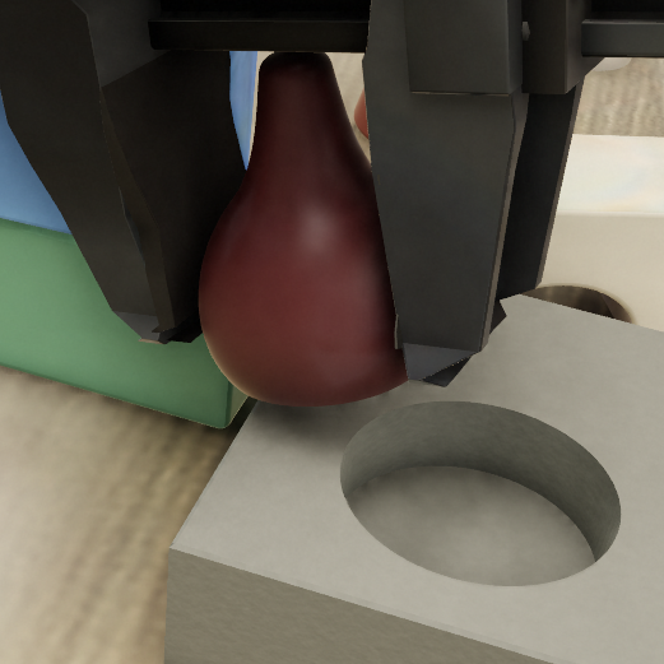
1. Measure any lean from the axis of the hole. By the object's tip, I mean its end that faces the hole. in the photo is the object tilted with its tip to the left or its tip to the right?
right
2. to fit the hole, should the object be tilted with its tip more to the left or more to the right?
left
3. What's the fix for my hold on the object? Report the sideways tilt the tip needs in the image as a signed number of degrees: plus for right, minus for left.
-14°
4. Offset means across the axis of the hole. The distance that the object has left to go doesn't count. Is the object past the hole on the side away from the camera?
Yes
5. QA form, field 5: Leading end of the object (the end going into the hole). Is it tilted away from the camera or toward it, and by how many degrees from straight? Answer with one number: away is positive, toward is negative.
-7°
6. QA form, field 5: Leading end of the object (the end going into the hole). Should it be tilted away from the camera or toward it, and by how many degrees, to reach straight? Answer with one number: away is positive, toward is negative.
7°
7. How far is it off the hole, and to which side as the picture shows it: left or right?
24 mm to the left
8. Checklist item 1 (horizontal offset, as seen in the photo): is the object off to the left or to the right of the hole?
Left
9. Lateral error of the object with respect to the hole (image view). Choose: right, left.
Left
